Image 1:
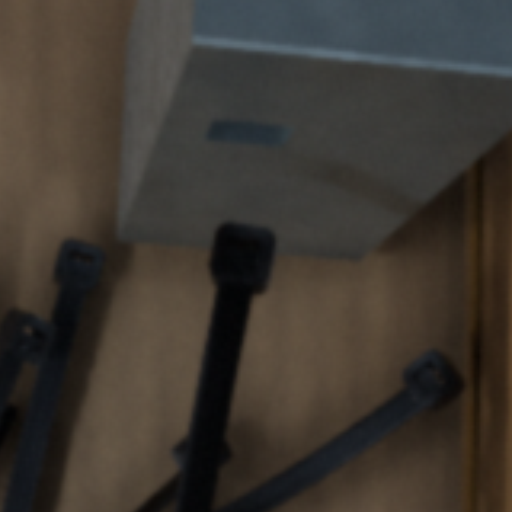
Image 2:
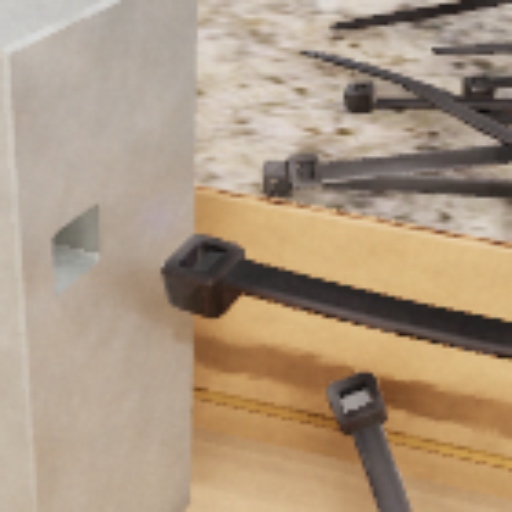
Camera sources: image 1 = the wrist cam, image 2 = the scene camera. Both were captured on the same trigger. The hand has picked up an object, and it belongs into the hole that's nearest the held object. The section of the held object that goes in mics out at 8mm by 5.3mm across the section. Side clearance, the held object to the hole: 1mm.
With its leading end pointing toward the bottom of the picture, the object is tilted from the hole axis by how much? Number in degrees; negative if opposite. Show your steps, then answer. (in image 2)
Leading end at (173, 269)
30 mm back along its center line: (443, 304)
If it were straight, that would be at (442, 333)
The difference has a component of 28.3 px toward the top of the picture
At about 9.98 px/mm, that's 28.3 / 9.98 = 2.8 mm
Its rear end leans asin(2.8 / 30) = 5° that way, so its leading end points toward the bottom of the picture
Final answer: +5
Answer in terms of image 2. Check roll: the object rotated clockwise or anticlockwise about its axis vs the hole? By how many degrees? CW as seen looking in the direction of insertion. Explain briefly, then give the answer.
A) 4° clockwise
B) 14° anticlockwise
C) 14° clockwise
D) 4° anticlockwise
Across its leading end, its midline runs from (168, 250) to (178, 287)
Matched to the hole, that would run from (170, 247) to (175, 290)
So it's rolled about 14° anticlockwise
Final answer: B
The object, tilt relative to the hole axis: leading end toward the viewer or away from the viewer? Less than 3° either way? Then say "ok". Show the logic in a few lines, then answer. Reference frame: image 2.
If it were straight, the object would be seen about 67° from end-on
It's seen about 63° from end-on
Its rear end leans 67 - 63 = 4° toward the viewer, so its leading end points away from the viewer
Final answer: Away
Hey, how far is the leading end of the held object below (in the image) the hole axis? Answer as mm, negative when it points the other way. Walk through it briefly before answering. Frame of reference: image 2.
Leading end at (173, 269), hole at (77, 248)
Gap along the axis ≈ 11.3 mm
Pushed straight in, it lands at (78, 246)
Its miss has a component of 2.4 px toward the top of the picture
Scale that way ≈ 9.26 px/mm
Offset = 2.4 / 9.26 = 0.3 mm
Final answer: -0.3
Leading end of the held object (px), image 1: (246, 227)
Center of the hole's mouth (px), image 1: (249, 133)
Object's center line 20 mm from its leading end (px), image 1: (237, 387)
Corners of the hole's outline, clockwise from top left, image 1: (213, 119), (296, 127), (282, 147), (203, 139)
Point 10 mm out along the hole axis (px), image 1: (244, 216)
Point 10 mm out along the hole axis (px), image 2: (161, 268)
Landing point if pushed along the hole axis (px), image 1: (251, 133)
